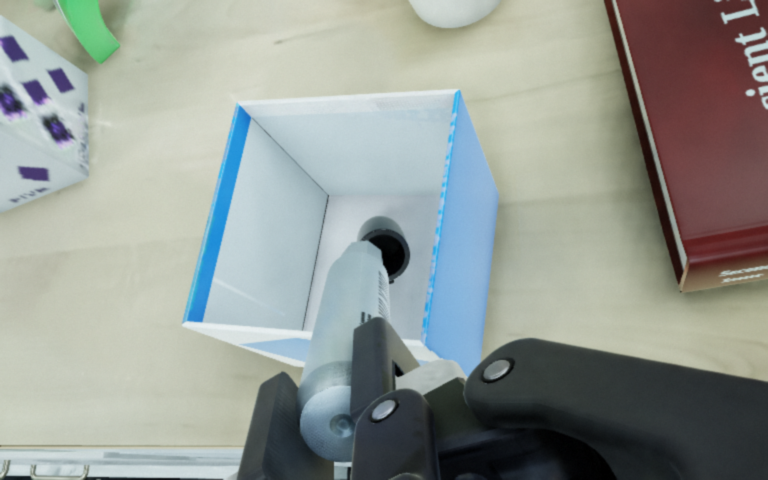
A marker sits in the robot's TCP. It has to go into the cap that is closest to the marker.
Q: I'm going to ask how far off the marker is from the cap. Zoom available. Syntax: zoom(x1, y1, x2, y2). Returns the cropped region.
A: zoom(270, 180, 420, 330)
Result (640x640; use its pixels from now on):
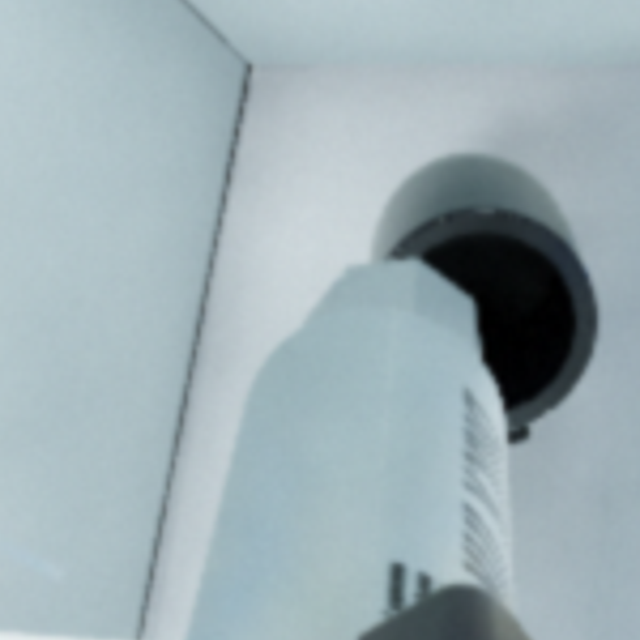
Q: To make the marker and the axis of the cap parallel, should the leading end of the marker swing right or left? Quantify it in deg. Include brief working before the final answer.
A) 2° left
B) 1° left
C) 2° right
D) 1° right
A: Leading end at [393, 344]
50 mm back along its center line: [372, 546]
If it were straight, that would be at [395, 520]
The difference has a component of 22.9 px left
At about 14.08 px/mm, that's 22.9 / 14.08 = 1.6 mm
Its tail end leans asin(1.6 / 50) = 2° that way, so its leading end points right
So: A
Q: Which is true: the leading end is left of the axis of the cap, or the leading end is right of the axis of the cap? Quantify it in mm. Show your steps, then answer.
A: Leading end at [393, 344], cap at [482, 323]
Gap along the axis ≈ 17.0 mm
Pushed straight in, it lands at [393, 299]
Its miss has a component of 89.5 px left
Scale that way ≈ 10.55 px/mm
Offset = 89.5 / 10.55 = 8.5 mm
So: Left, 8.5 mm
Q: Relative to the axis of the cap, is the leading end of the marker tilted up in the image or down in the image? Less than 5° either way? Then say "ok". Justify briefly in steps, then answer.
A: Leading end at [393, 344]
50 mm back along its center line: [372, 546]
If it were straight, that would be at [395, 520]
The difference has a component of 26.2 px down in the image
At about 13.42 px/mm, that's 26.2 / 13.42 = 2.0 mm
Its tail end leans asin(2.0 / 50) = 2° that way, so its leading end points up in the image
So: ok
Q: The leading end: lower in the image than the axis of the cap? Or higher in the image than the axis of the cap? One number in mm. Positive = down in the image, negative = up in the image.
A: -2.4
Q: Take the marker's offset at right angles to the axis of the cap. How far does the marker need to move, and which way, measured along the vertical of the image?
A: 2.4 mm toward the bottom
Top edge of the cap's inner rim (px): [482, 231]
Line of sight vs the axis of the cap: 14°
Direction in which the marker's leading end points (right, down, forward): [0.00, -0.26, 0.97]
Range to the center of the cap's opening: 26.2 cm
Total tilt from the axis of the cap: 3°
